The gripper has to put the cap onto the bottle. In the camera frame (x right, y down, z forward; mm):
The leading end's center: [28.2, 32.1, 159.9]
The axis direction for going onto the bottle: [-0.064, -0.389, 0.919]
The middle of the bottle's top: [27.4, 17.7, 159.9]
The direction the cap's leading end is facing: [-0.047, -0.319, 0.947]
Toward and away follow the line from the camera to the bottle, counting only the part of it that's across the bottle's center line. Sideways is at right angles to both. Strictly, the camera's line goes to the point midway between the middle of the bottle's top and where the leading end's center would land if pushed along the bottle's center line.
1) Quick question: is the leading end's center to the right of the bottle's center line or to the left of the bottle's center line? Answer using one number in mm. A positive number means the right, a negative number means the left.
-5
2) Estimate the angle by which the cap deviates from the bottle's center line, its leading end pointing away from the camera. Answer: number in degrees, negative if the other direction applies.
4.4
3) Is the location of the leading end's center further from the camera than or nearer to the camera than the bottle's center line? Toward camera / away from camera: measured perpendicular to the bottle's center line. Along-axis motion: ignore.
further
